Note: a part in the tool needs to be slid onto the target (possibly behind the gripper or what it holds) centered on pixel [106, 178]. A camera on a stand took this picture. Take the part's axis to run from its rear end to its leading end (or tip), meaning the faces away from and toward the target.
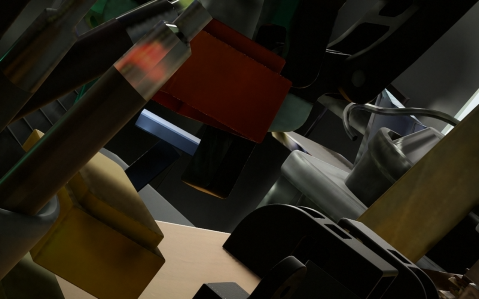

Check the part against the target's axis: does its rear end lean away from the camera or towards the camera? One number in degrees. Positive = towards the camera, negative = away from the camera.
-10

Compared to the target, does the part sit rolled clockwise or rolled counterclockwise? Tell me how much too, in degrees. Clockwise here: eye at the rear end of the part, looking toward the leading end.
clockwise, 1°

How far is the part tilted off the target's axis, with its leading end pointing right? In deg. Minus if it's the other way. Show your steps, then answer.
Leading end at [172, 103]
20 mm back along its center line: [205, 42]
If it were straight, that would be at [214, 47]
The difference has a component of 10.5 px left
At about 3.5 px/mm, that's 10.5 / 3.5 = 3.0 mm
Its rear end leans asin(3.0 / 20) = 9° that way, so its leading end points right
Final answer: 9

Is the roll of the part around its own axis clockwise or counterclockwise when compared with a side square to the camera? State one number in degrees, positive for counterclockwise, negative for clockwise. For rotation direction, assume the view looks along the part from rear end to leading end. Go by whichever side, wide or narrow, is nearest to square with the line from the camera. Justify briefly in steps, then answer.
Across its leading end, its midline runs from [126, 78] to [217, 128]
Square to the camera, that would run from [123, 78] to [222, 129]
So it's rolled about 21° counterclockwise
Final answer: 21

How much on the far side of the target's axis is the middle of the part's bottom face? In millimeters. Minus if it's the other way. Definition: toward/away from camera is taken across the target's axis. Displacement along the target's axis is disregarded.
-1.7

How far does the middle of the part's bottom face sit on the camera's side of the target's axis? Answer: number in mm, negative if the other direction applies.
1.7

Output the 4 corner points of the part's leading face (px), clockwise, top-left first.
[93, 67], [164, 91], [261, 144], [179, 114]

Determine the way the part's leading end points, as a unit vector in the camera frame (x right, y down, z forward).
[-0.46, 0.89, -0.05]

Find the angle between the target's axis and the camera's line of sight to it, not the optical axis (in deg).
80°

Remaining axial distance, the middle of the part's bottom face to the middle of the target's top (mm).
29.0 mm

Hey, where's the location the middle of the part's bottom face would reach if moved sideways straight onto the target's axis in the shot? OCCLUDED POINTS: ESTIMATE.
[165, 97]

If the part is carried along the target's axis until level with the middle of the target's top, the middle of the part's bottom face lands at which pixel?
[113, 184]

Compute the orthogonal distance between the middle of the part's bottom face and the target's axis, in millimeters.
3.2 mm
